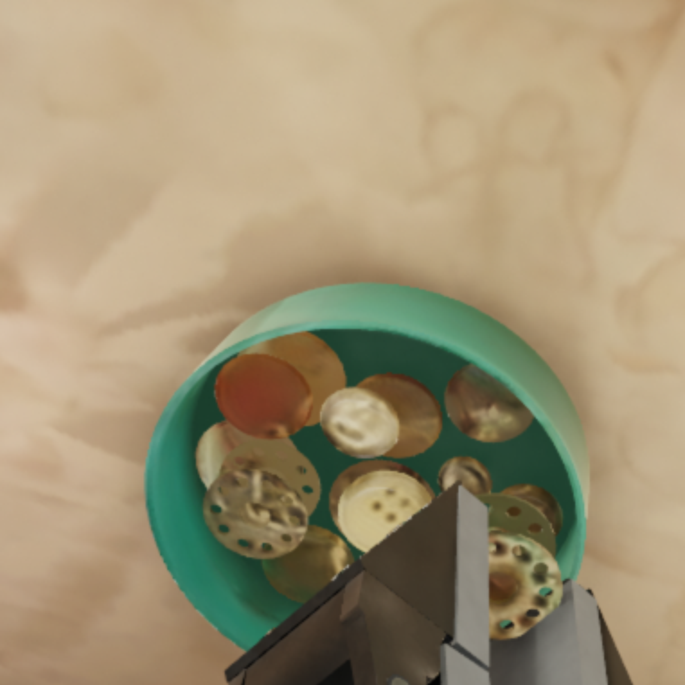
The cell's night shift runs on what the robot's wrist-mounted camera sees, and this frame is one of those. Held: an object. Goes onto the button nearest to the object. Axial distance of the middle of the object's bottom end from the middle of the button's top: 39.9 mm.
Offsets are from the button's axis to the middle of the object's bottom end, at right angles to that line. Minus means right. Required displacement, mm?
6.3 mm

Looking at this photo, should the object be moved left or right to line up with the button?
It should be moved left.
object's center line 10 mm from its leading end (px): (494, 583)
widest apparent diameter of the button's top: 93 px
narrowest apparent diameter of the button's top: 80 px
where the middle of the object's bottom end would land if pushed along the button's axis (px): (519, 421)

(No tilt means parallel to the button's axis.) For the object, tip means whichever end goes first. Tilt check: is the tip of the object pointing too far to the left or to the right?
left

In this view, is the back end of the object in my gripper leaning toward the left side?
No
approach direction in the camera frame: [0.10, -0.43, 0.90]
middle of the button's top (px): (489, 404)
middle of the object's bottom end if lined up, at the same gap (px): (459, 526)
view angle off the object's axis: 36 degrees
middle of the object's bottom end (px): (494, 544)

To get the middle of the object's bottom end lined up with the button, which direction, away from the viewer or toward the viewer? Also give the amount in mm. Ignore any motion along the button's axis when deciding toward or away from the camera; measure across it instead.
2.1 mm toward

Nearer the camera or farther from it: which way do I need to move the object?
Nearer the camera.
